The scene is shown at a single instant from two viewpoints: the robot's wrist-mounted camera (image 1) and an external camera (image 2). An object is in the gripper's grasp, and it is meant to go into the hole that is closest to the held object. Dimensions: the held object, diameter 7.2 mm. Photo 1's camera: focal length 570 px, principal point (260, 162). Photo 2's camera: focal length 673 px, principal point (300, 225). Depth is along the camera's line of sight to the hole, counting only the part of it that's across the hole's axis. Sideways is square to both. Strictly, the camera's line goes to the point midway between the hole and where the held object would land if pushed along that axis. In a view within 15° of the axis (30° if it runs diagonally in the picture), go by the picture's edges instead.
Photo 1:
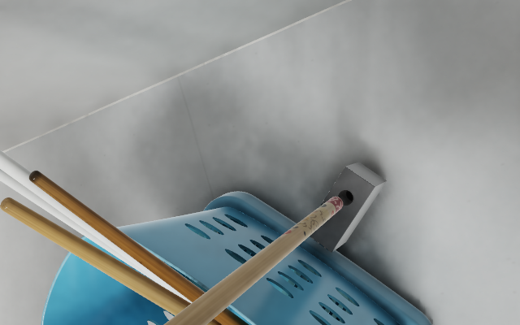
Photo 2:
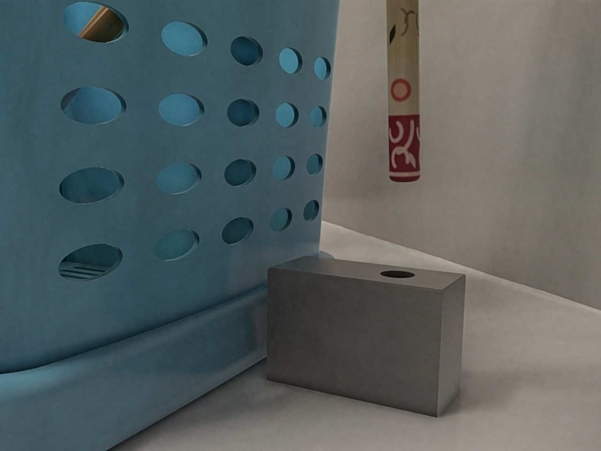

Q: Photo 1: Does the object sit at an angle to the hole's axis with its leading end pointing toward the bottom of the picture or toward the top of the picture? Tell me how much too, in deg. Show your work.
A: Leading end at (336, 203)
50 mm back along its center line: (306, 227)
If it were straight, that would be at (302, 219)
The difference has a component of 8.3 px toward the bottom of the picture
At about 2.35 px/mm, that's 8.3 / 2.35 = 3.5 mm
Its back end leans asin(3.5 / 50) = 4° that way, so its leading end points toward the top of the picture
Final answer: up, 4°
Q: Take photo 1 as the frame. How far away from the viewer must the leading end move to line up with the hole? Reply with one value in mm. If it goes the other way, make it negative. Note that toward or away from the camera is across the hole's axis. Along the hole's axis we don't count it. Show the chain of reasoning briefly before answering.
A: Photo 1: leading end at (336, 203), hole at (345, 197)
Photo 2: leading end at (404, 181), hole at (397, 274)
Let g be the gap along the axis, d the offset away from photo 1's camera, and s the offset downward in photo 1
s ≈ 0.4 mm
In photo 1 it looks 5.2 mm out along the axis: 0.31 g + 0.95 d = 5.2
In photo 2 it looks 22.0 mm out along the axis: 0.98 g + 0.16 d - 0.14 s = 22.0
Solving: g = 22.8 mm, d = -2.0 mm
Final answer: +2.0
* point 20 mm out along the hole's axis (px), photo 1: (334, 203)
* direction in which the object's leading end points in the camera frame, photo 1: [0.38, -0.14, 0.92]
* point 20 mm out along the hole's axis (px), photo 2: (400, 192)
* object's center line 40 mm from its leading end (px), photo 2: (402, 4)
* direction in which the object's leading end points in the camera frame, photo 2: [0.04, 0.98, 0.18]
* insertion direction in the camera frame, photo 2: [-0.02, 0.99, 0.14]
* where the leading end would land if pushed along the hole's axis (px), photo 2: (401, 275)
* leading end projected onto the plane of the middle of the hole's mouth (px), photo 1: (348, 197)
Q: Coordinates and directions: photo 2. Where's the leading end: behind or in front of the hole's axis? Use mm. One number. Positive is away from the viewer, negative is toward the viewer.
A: -1.6
